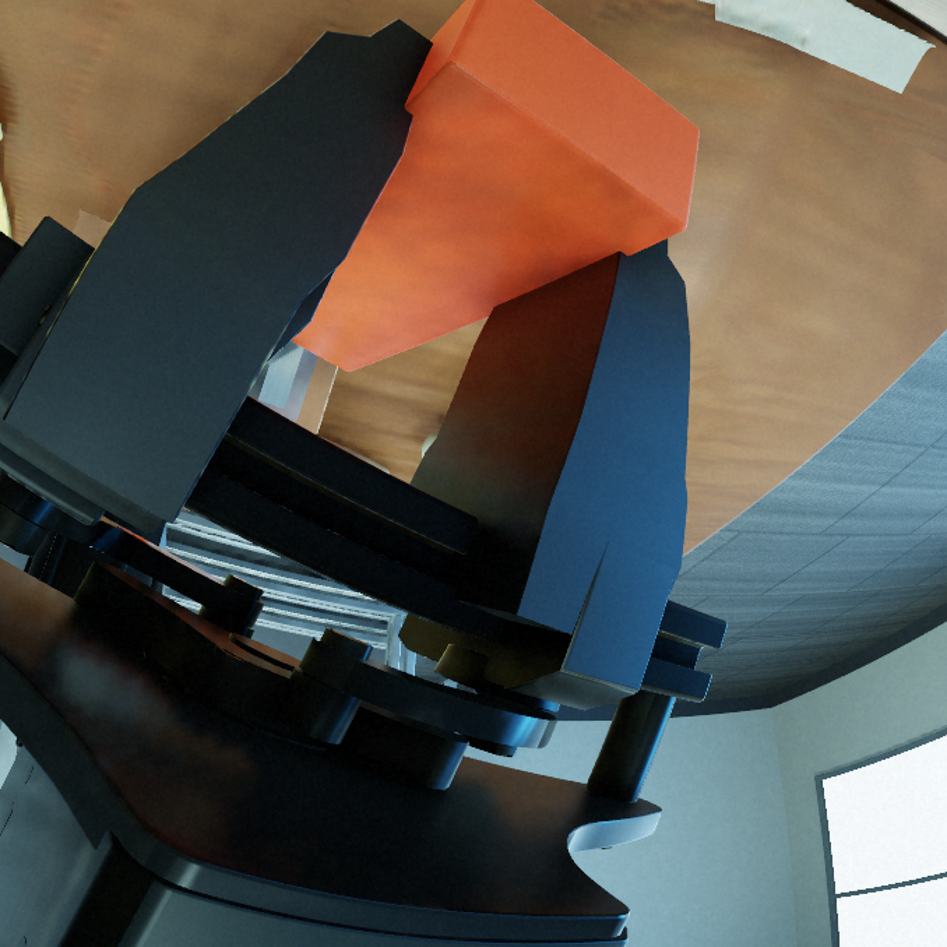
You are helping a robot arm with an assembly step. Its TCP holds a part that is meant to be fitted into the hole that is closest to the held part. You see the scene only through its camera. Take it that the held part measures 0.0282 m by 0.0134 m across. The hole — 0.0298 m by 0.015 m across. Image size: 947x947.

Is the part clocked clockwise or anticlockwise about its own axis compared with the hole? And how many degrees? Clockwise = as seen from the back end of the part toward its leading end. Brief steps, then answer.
Across its leading end, its midline runs from (238, 273) to (361, 344)
Matched to the hole, that would run from (234, 282) to (364, 336)
So it's rolled about 7° clockwise
=> Clockwise, 7 degrees
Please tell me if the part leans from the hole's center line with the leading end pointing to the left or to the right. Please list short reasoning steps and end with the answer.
Leading end at (301, 310)
50 mm back along its center line: (416, 228)
If it were straight, that would be at (395, 235)
The difference has a component of 21.7 px to the right
At about 7.05 px/mm, that's 21.7 / 7.05 = 3.1 mm
Its back end leans asin(3.1 / 50) = 4° that way, so its leading end points to the left
=> Left
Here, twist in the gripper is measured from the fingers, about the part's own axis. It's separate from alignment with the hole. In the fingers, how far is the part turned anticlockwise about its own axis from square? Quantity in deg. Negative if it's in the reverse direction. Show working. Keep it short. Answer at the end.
Across its leading end, its midline runs from (238, 273) to (361, 344)
Square in the fingers, that would run from (240, 271) to (360, 346)
So it's rolled about 2° anticlockwise
=> 2
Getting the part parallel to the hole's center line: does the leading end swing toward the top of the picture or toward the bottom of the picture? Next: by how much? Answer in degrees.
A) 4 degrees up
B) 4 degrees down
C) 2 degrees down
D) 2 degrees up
D
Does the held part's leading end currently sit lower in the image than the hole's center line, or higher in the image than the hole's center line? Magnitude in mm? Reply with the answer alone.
Higher, 7.4 mm
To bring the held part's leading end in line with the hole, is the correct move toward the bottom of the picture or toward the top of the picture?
Down
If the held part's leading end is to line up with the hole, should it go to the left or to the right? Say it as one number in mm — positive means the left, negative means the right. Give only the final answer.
12.2
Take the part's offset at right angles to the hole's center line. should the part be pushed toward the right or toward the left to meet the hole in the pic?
toward the left
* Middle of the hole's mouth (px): (228, 349)
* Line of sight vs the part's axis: 22 degrees
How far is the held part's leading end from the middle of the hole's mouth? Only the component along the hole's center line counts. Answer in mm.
Hard to tell when looking along the axis: roughly 0 to 15 mm. A side view would settle it.
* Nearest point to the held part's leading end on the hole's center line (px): (237, 341)
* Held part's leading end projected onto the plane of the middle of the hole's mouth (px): (287, 321)
